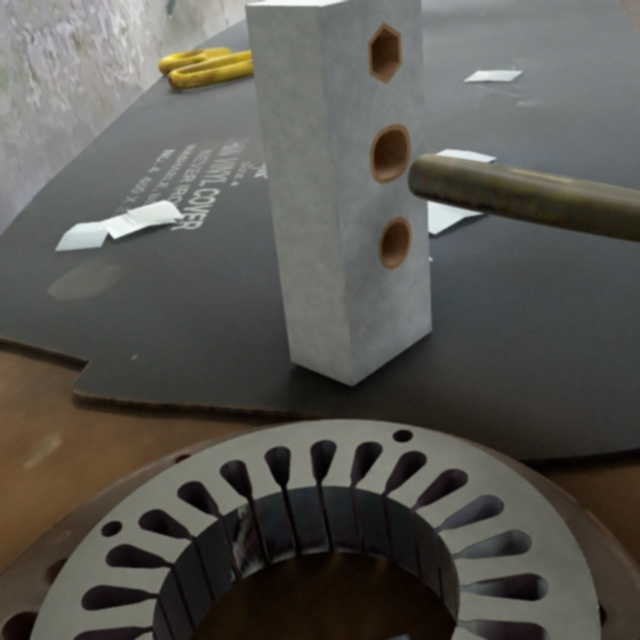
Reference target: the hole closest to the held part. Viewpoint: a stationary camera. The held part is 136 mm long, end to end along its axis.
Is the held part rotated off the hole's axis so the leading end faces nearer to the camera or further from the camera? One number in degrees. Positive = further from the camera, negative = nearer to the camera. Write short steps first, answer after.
If it were straight, the held part would be seen about 55° from end-on
It's seen about 56° from end-on
Its back end leans 56 - 55 = 1° further from the camera, so its leading end points nearer to the camera
So: -1
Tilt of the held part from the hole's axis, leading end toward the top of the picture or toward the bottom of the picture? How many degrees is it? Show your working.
Leading end at (416, 174)
50 mm back along its center line: (603, 210)
If it were straight, that would be at (603, 207)
The difference has a component of 3.3 px toward the bottom of the picture
At about 4.69 px/mm, that's 3.3 / 4.69 = 0.7 mm
Its back end leans asin(0.7 / 50) = 1° that way, so its leading end points toward the top of the picture
So: 1 degree up
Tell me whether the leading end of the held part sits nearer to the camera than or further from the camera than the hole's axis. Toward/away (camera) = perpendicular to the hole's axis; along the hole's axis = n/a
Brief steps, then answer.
Leading end at (416, 174), hole at (390, 154)
Gap along the axis ≈ 6.5 mm
Pushed straight in, it lands at (396, 171)
Its miss has a component of 9.0 px further from the camera
Scale that way ≈ 2.3 px/mm
Offset = 9.0 / 2.3 = 3.9 mm
So: further
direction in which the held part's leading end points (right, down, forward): [-0.74, -0.27, 0.62]
